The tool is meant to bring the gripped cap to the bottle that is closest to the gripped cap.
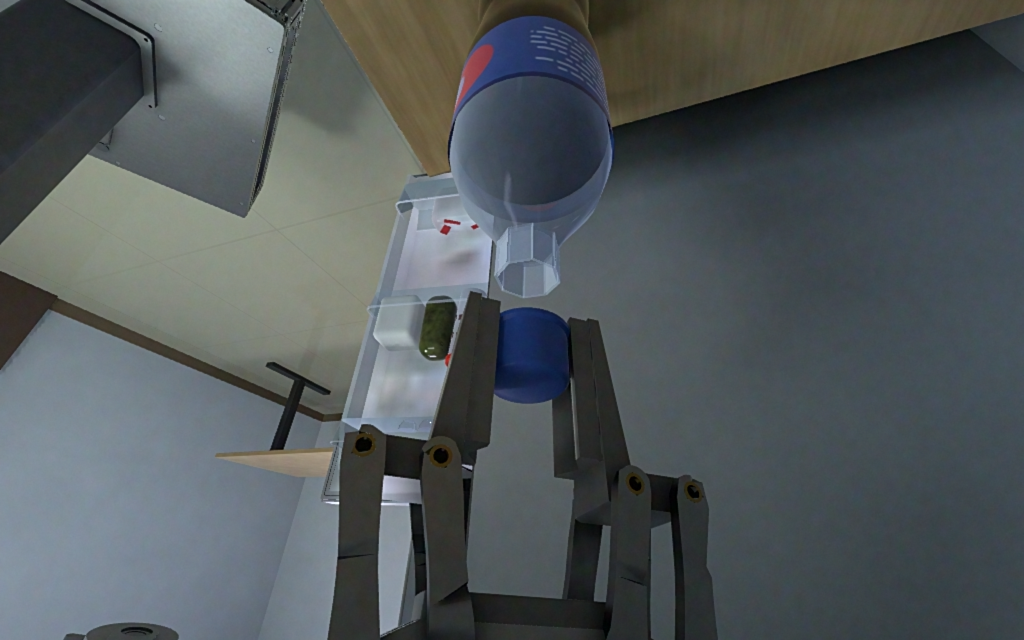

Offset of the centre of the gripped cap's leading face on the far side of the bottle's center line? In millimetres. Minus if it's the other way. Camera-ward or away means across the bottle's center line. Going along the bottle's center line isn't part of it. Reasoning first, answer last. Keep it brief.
Leading end at [527, 335], bottle at [527, 279]
Gap along the axis ≈ 24.6 mm
Pushed straight on, it lands at [528, 285]
Its miss has a component of 5.6 px further from the camera
Scale that way ≈ 1.42 px/mm
Offset = 5.6 / 1.42 = 3.9 mm
Answer: 3.9
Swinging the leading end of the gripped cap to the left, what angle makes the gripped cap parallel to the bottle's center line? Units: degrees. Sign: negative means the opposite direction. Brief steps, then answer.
Leading end at [527, 335]
20 mm back along its center line: [526, 379]
If it were straight, that would be at [526, 382]
The difference has a component of 0.1 px to the right
At about 2.73 px/mm, that's 0.1 / 2.73 = 0.0 mm
Its tail end leans asin(0.0 / 20) = 0° that way
Answer: 0
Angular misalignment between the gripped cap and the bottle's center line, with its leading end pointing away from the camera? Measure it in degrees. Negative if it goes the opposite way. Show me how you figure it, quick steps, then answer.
If it were straight, the gripped cap would be seen about 61° from end-on
It's seen about 53° from end-on
Its tail end leans 61 - 53 = 8° nearer to the camera, so its leading end points further from the camera
Answer: 8
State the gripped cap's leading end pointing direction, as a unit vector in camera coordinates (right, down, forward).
[0.04, -0.78, 0.63]
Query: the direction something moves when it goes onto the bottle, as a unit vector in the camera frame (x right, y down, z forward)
[0.04, -0.85, 0.52]
